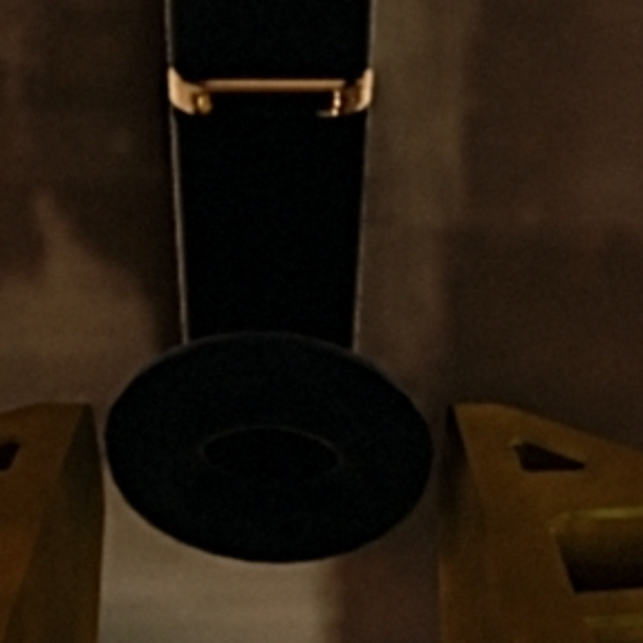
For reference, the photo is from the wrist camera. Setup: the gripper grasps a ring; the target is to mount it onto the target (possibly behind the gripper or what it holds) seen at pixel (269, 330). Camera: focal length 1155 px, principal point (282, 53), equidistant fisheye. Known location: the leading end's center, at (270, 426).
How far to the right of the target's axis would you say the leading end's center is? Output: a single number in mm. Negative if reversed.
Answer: 0.3
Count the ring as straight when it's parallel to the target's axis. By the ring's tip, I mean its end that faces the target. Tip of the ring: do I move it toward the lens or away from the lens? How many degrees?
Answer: Away from the lens, 5.4°
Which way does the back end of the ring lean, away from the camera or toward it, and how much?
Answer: Away from the camera, 5.4 degrees.
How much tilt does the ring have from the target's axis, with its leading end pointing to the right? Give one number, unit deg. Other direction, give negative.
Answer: 0.3
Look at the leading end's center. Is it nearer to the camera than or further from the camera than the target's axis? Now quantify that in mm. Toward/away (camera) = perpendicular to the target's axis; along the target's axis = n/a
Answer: further, 6.9 mm
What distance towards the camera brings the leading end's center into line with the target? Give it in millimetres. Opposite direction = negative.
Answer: 6.9
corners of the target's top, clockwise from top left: (174, 85), (365, 87), (341, 508), (197, 507)
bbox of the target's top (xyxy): [174, 85, 365, 508]
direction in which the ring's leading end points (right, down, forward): [0.01, -0.55, 0.84]
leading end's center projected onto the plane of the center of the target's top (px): (271, 390)
